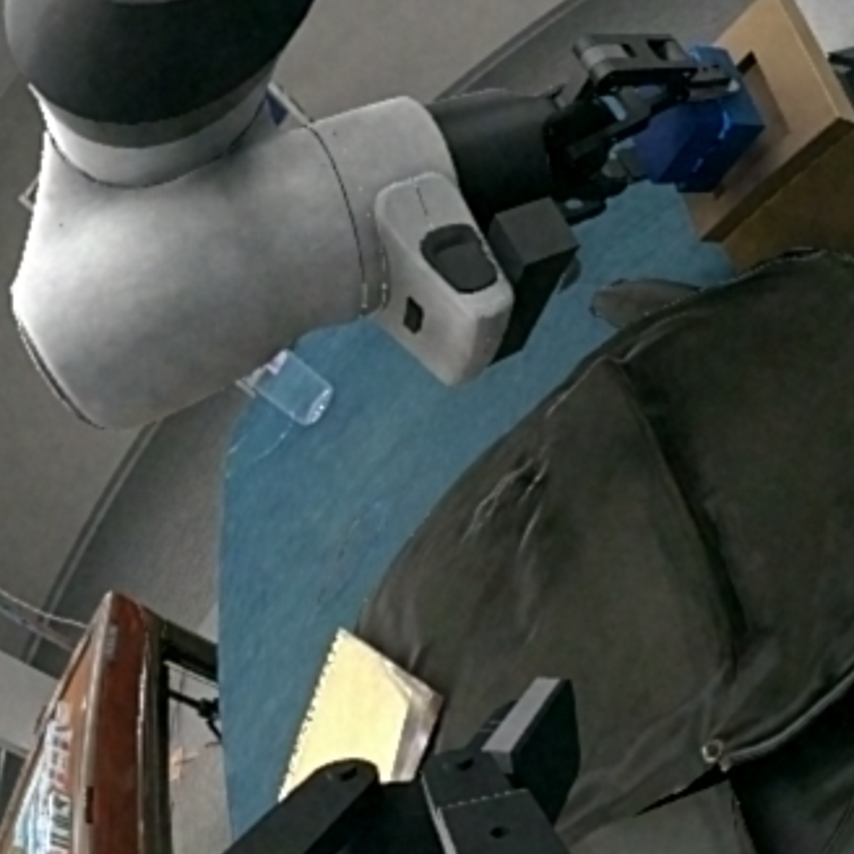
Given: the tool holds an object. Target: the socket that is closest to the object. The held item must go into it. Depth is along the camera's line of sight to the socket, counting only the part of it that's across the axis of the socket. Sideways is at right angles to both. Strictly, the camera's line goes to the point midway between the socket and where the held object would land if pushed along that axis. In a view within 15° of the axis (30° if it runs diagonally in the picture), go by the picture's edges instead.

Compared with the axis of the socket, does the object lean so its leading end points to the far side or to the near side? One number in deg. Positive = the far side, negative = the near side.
-3

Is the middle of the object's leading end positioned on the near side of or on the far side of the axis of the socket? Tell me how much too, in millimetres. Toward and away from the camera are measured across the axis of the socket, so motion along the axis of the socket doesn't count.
Hard to tell from this view: somewhere between 8 mm to the near side and 3 mm to the far side. A closer look or another angle would help.

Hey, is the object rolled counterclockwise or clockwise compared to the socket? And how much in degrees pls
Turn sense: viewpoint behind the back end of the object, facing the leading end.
0°

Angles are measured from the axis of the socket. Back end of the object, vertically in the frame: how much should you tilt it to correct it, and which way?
8°, up

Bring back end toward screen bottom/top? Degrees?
Toward screen top, 8°
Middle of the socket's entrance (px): (733, 124)
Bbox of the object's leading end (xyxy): [677, 47, 767, 193]
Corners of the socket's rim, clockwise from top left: (751, 49), (790, 132), (716, 201), (684, 119)
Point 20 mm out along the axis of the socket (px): (707, 118)
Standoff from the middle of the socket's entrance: 11 mm
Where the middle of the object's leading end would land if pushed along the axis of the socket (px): (733, 124)
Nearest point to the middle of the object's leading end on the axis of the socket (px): (718, 121)
